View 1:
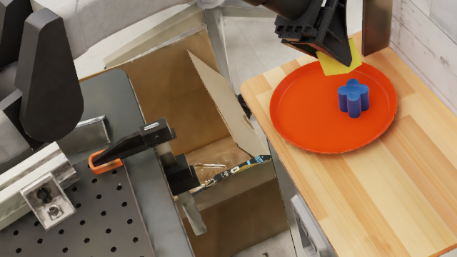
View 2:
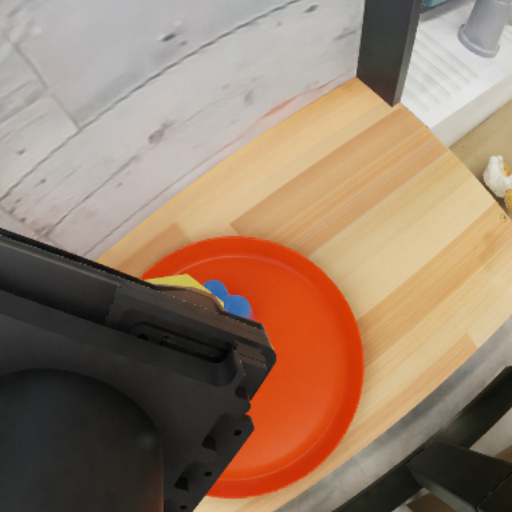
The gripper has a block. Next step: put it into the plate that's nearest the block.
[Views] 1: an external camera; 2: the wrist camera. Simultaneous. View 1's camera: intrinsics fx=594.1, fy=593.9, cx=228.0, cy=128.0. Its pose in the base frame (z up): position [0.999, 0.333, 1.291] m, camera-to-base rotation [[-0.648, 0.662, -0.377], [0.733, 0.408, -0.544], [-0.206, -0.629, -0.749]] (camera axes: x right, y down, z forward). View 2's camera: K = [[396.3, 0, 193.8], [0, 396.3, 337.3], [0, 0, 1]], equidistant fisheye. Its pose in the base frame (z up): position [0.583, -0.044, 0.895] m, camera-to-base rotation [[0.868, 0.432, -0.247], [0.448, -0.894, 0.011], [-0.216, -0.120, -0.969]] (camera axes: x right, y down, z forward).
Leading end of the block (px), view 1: (343, 70)
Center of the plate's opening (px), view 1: (331, 102)
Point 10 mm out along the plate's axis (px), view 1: (331, 97)
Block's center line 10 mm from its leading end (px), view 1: (341, 63)
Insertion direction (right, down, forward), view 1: [0.21, 0.63, 0.75]
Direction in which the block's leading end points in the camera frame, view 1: [0.40, 0.84, 0.37]
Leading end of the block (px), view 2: (200, 321)
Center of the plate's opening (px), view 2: (228, 365)
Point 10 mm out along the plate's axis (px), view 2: (226, 364)
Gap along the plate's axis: 6.20 cm
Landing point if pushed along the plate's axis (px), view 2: (218, 335)
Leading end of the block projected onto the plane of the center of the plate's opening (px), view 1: (346, 99)
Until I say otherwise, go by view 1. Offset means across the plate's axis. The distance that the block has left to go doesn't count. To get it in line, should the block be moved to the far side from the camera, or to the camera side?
To the camera side, 2.3 mm.
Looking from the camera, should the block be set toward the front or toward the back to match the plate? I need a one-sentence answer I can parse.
It should be set toward the front.
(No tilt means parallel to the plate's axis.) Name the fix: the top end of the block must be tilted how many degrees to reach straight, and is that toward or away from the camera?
24 degrees toward the camera
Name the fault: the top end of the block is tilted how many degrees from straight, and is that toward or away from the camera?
24 degrees away from the camera
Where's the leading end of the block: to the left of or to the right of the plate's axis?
Right
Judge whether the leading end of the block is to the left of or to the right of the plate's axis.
Right
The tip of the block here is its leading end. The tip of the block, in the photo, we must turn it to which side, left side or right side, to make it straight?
left
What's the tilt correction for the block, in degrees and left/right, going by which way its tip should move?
14° left
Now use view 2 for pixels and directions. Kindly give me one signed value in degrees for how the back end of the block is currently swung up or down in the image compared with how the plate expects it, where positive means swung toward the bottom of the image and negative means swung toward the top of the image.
+18°
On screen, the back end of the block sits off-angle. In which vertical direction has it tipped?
Down
